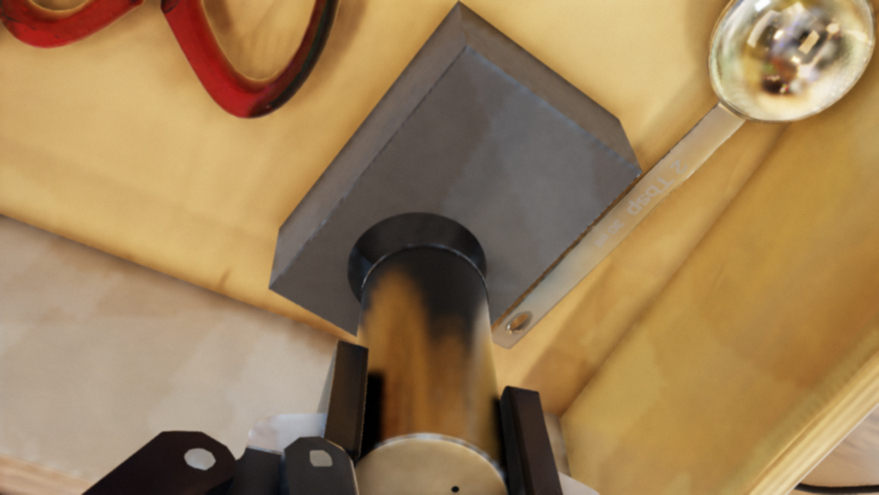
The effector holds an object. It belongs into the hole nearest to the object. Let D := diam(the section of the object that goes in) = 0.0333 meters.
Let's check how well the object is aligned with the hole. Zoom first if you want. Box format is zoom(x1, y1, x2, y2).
zoom(210, 25, 680, 495)
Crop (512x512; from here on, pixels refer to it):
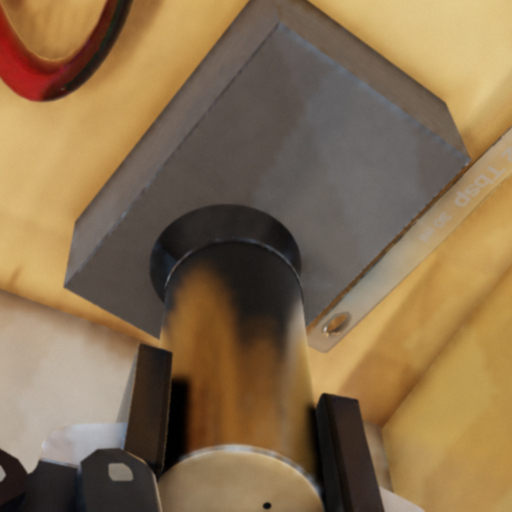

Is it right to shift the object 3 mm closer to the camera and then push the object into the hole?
Not yet. That move goes the wrong way. Tilt the object's rear end 8° farther from the camera, pivoting on its leading end. Shift the object 3 mm farther from the camera. Then push it straight in.
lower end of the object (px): (233, 299)
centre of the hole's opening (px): (225, 268)
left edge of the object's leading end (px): (164, 301)
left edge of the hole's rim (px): (149, 272)
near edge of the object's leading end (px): (231, 236)
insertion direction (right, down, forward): [-0.04, -0.56, 0.83]
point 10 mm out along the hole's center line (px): (226, 292)
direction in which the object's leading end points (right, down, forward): [-0.02, -0.43, 0.90]
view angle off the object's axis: 29°
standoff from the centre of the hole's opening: 17 mm
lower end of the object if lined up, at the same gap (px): (227, 309)
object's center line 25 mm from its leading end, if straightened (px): (236, 367)
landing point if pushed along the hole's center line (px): (231, 258)
